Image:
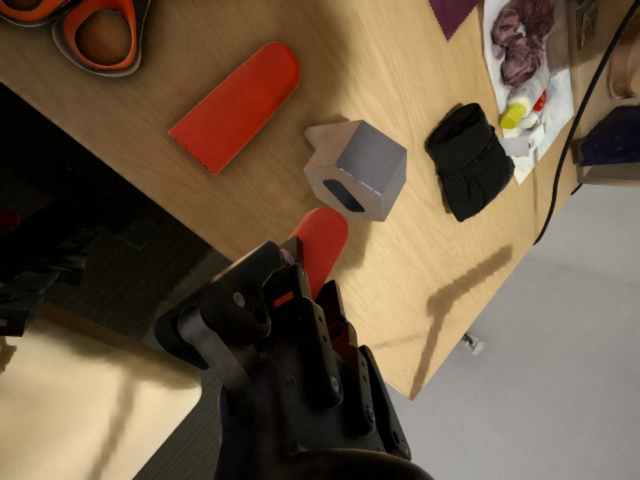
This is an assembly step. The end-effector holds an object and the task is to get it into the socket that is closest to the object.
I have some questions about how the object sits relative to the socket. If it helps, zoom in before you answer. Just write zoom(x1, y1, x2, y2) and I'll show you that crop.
zoom(230, 130, 450, 350)
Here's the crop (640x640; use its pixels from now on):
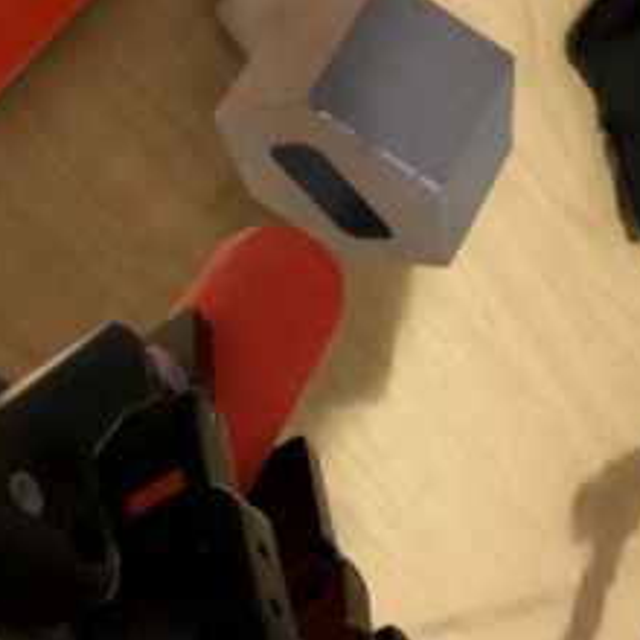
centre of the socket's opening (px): (331, 194)
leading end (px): (308, 243)
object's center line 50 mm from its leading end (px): (206, 404)
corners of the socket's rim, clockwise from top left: (261, 146), (311, 141), (400, 240), (348, 238)
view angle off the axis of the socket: 65°
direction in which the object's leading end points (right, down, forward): [0.52, -0.82, 0.25]
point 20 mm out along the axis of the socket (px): (294, 256)
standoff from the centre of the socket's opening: 13 mm
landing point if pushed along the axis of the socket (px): (332, 203)
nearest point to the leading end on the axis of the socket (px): (307, 235)
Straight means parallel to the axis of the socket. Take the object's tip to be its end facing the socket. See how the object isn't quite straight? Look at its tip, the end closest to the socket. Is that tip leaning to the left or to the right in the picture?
Right
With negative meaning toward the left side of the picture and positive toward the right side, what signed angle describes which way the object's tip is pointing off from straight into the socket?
+2°
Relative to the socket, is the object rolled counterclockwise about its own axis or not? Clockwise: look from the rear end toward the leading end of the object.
yes
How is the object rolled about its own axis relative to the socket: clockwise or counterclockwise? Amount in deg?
counterclockwise, 10°
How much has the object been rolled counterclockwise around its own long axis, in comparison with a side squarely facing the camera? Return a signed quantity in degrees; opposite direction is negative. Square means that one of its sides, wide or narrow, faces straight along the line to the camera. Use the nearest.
-24
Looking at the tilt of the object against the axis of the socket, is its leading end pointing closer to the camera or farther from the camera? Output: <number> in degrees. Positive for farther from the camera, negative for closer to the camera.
0
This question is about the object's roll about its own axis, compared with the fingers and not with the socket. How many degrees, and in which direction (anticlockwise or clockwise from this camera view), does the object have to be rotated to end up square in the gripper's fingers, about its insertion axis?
7°, clockwise
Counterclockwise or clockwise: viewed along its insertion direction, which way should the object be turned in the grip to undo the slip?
It should be turned clockwise in the grip.
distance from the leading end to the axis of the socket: 5 mm
